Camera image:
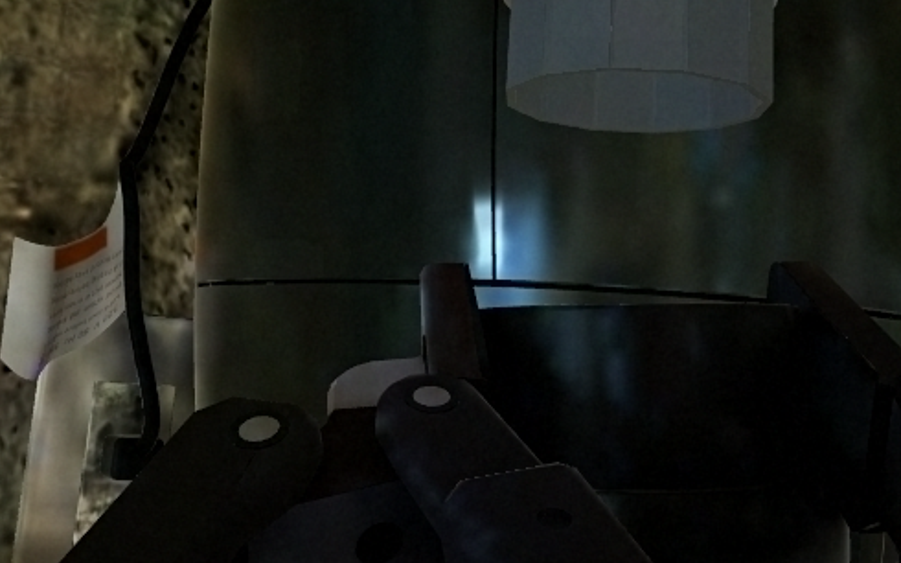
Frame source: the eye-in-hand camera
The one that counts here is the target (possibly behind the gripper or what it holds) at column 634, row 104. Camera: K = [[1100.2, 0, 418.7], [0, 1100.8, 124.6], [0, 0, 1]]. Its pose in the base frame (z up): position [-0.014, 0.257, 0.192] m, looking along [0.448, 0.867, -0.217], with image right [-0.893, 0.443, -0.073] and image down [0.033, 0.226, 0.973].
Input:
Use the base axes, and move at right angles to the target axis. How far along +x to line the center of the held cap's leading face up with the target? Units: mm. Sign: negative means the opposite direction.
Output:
+2.3

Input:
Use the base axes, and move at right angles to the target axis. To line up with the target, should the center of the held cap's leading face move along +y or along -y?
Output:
+y

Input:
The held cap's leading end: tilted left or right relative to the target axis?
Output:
Left

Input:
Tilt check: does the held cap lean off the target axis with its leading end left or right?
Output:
Left

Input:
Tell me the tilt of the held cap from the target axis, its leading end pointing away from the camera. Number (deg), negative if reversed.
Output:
-1

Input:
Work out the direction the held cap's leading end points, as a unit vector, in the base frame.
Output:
[0.08, -0.05, -1.00]

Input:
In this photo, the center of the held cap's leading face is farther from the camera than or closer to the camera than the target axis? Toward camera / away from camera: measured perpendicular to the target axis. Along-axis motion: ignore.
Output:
Closer

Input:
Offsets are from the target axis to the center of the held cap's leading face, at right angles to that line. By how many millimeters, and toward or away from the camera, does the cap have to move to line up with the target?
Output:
7.9 mm away from the camera.

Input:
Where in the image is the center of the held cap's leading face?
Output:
(628, 307)

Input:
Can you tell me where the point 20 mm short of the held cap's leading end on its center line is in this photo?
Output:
(636, 452)

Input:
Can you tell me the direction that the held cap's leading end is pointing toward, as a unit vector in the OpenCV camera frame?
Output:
[-0.02, -0.98, 0.21]

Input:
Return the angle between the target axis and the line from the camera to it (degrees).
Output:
76

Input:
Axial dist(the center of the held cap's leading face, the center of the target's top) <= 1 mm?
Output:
No

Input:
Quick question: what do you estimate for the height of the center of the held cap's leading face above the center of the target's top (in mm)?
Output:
32.0

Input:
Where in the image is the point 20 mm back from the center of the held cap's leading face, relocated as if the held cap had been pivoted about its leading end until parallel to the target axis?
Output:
(624, 452)

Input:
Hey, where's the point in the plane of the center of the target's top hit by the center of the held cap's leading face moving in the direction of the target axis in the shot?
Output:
(635, 91)

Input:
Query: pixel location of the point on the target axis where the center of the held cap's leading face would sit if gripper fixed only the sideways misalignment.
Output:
(627, 310)

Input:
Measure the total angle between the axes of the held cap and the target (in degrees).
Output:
5
